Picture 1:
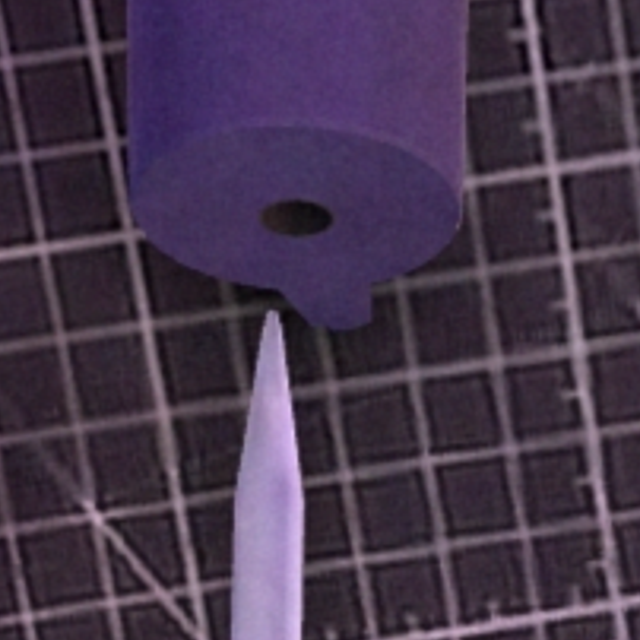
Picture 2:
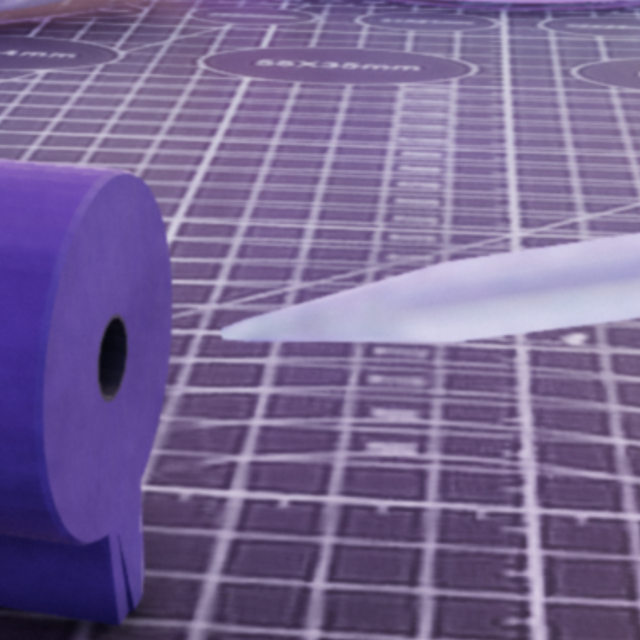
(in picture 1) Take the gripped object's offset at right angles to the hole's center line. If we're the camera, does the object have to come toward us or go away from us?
away from us
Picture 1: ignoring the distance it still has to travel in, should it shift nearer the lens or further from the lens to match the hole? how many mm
further from the lens, 4.1 mm
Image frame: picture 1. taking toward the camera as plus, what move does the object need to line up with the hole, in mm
-4.1 mm
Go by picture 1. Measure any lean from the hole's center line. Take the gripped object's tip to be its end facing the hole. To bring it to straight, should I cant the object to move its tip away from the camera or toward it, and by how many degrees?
Tip toward the camera, 14°
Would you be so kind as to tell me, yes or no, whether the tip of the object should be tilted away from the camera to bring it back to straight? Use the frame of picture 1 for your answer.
No
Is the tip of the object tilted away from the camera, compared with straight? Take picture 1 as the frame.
Yes
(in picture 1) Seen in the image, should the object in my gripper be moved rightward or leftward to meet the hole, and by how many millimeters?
Rightward, 2.2 mm
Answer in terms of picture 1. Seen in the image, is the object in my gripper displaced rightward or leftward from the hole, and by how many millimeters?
Leftward, 2.2 mm
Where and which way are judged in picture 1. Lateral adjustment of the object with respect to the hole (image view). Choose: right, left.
Right
